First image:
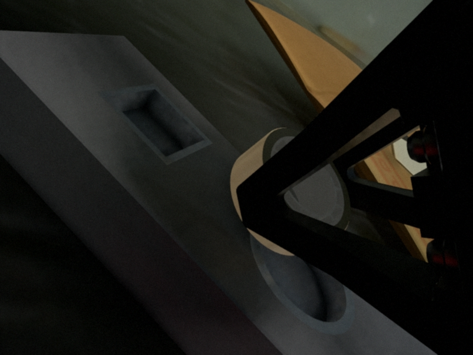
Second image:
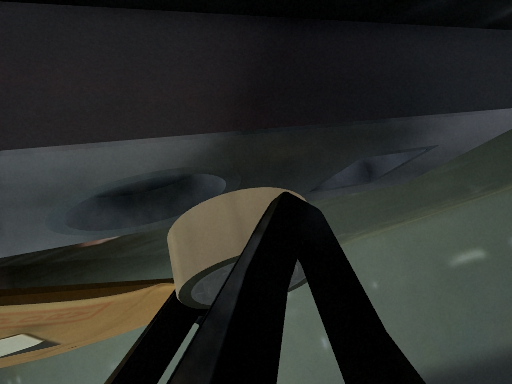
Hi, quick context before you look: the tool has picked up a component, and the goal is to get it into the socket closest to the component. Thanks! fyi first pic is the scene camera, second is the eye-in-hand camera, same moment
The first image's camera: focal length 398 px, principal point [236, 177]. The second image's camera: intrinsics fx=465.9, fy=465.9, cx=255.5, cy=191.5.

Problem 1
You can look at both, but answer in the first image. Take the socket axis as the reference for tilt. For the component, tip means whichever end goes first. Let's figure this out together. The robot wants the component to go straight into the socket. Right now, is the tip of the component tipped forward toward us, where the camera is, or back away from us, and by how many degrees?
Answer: Back away from us, 12 degrees.

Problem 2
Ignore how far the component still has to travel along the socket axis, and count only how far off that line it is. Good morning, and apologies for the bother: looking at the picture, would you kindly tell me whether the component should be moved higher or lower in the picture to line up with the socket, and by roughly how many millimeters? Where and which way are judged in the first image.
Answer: Lower, by 25 mm

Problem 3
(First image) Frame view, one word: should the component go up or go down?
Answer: down

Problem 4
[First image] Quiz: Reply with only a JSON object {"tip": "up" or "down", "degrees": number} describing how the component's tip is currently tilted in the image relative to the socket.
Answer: {"tip": "up", "degrees": 10}

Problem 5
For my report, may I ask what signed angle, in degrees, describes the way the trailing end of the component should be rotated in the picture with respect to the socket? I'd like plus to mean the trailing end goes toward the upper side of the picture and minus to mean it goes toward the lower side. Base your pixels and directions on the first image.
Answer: +10°

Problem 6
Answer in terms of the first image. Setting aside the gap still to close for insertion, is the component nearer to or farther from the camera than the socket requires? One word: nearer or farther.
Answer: nearer
